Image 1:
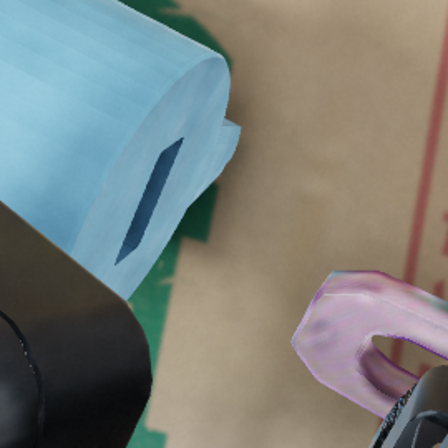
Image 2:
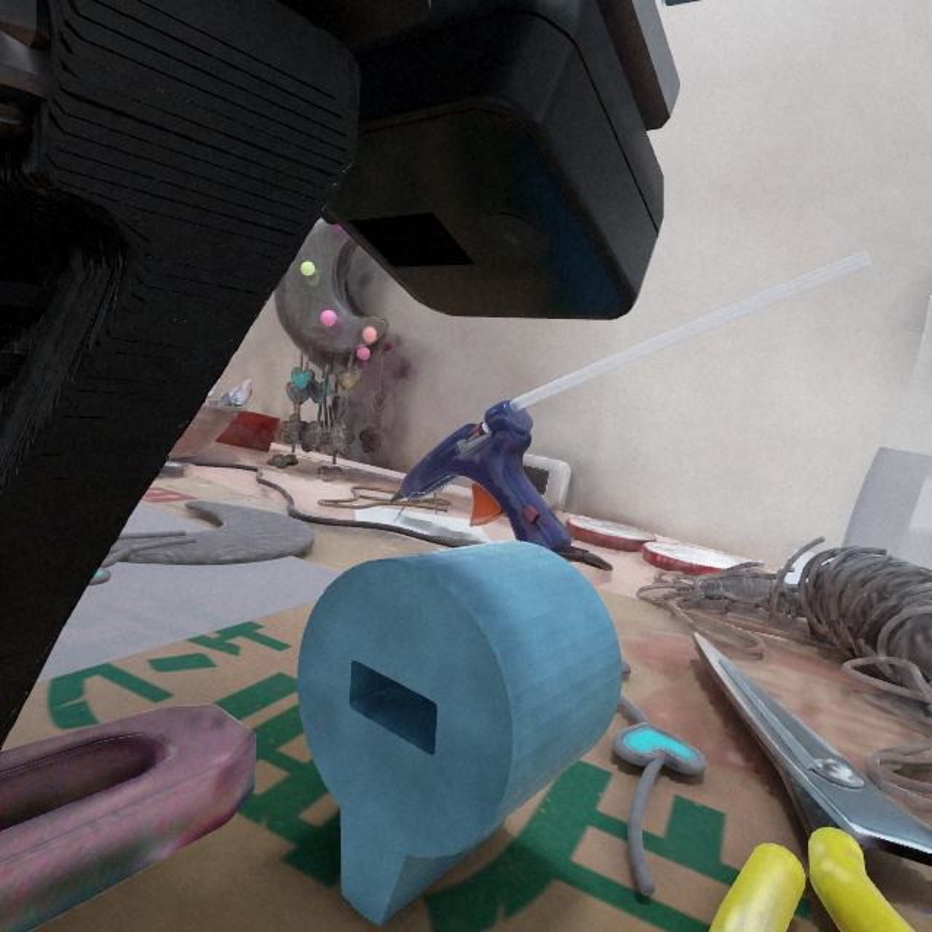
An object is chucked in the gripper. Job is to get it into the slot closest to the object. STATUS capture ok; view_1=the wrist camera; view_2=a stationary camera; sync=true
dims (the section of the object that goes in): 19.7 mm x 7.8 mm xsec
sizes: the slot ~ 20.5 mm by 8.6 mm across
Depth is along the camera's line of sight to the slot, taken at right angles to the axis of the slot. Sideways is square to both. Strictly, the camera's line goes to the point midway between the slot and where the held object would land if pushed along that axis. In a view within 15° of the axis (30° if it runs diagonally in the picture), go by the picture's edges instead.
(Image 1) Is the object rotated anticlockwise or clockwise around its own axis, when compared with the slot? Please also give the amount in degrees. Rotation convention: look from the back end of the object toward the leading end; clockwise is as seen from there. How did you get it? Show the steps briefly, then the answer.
Across its leading end, its midline runs from (293, 338) to (327, 272)
Matched to the slot, that would run from (293, 339) to (328, 272)
So it's rolled about 1° anticlockwise
=> 1° anticlockwise
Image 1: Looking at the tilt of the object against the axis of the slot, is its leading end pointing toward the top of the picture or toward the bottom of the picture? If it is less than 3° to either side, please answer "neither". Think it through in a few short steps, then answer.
Leading end at (310, 306)
10 mm back along its center line: (370, 337)
If it were straight, that would be at (370, 336)
The difference has a component of 1.3 px toward the bottom of the picture
At about 6.64 px/mm, that's 1.3 / 6.64 = 0.2 mm
Its back end leans asin(0.2 / 10) = 1° that way, so its leading end points toward the top of the picture
=> neither
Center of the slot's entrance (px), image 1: (149, 201)
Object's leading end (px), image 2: (236, 744)
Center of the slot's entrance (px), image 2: (391, 705)
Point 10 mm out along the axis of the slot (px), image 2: (347, 724)
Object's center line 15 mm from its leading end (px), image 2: (120, 789)
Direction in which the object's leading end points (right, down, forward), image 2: [0.61, -0.01, 0.79]
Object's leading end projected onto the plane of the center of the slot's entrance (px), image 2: (380, 688)
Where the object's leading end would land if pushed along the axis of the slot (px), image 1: (137, 220)
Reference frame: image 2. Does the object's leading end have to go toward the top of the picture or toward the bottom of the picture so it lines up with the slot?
Down
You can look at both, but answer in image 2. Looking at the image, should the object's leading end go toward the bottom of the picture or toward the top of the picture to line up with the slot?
Down
